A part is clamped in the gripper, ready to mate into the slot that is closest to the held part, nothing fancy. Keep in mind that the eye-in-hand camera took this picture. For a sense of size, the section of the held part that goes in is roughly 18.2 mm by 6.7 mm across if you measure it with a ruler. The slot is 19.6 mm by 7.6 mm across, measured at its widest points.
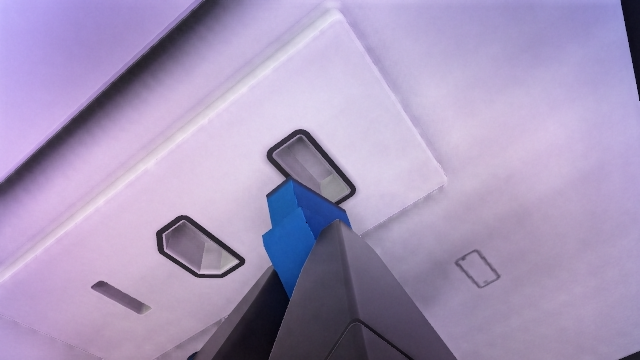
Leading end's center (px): (308, 203)
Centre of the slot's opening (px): (313, 173)
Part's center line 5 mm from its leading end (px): (313, 221)
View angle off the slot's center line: 34 degrees
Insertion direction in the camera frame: [-0.12, -0.56, 0.82]
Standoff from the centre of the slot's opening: 10.0 mm
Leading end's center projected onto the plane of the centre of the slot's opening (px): (303, 176)
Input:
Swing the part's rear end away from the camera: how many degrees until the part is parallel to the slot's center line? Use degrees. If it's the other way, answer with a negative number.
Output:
-13
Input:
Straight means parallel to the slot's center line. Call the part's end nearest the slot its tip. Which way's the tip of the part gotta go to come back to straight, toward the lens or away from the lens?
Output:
Away
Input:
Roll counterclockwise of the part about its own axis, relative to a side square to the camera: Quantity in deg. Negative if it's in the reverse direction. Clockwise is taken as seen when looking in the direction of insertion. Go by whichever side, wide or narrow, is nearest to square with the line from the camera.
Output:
31
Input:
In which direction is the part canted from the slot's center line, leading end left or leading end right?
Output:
Left
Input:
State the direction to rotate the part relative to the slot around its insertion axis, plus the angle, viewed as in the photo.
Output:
clockwise, 7°
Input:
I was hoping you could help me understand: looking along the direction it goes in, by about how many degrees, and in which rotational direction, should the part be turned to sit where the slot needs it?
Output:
7° clockwise
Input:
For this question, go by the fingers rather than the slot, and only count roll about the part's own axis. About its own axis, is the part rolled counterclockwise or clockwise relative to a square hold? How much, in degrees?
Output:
0 degrees
